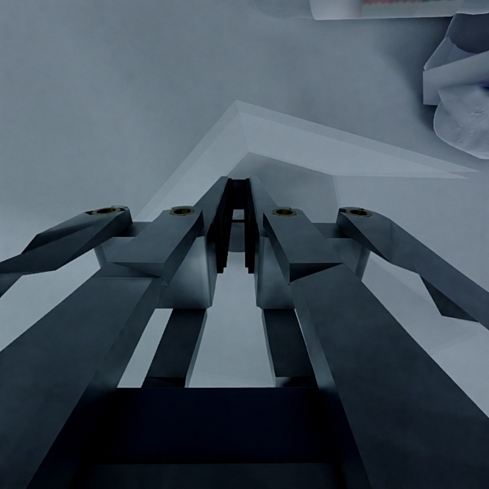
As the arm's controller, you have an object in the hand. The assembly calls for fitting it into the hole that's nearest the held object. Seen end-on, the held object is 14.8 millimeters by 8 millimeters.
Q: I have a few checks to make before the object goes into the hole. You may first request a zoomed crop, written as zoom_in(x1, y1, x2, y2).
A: zoom_in(200, 160, 300, 260)
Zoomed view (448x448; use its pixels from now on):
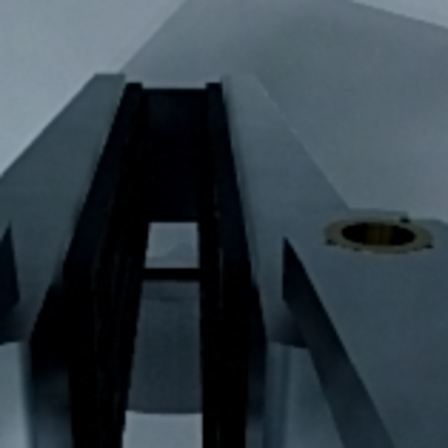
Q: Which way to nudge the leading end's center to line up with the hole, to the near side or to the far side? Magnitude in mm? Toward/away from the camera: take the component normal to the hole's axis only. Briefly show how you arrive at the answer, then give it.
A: Leading end at [175, 222], hole at [175, 274]
Gap along the axis ≈ 7.1 mm
Pushed straight in, it lands at [175, 269]
Its miss has a component of 4.8 px to the far side
Scale that way ≈ 1.42 px/mm
Offset = 4.8 / 1.42 = 3.4 mm
=> 3.4 mm to the near side
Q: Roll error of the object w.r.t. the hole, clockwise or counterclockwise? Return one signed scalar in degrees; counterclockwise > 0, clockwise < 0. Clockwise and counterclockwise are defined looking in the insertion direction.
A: 2
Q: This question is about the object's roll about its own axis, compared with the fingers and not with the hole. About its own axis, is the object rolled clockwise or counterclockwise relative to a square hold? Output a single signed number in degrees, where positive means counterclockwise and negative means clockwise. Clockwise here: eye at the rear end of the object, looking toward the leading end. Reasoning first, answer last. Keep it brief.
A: Across its leading end, its midline runs from [125, 222] to [224, 222]
Square in the fingers, that would run from [125, 222] to [224, 222]
So it's rolled about 0°
=> 0
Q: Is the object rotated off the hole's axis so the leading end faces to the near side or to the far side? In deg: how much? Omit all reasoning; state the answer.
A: 11° to the near side
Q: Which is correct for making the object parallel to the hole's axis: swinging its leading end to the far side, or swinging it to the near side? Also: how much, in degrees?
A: 11° to the far side
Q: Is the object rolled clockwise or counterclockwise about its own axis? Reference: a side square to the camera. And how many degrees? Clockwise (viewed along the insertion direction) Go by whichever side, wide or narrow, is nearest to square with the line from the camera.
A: 1° clockwise
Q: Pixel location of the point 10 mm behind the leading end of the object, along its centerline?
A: [175, 153]
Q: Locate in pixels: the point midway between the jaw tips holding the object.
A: [174, 159]
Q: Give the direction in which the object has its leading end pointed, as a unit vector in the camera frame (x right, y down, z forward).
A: [0.00, 0.99, 0.14]
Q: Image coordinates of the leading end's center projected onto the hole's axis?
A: [174, 226]
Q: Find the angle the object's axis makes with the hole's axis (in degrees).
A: 11
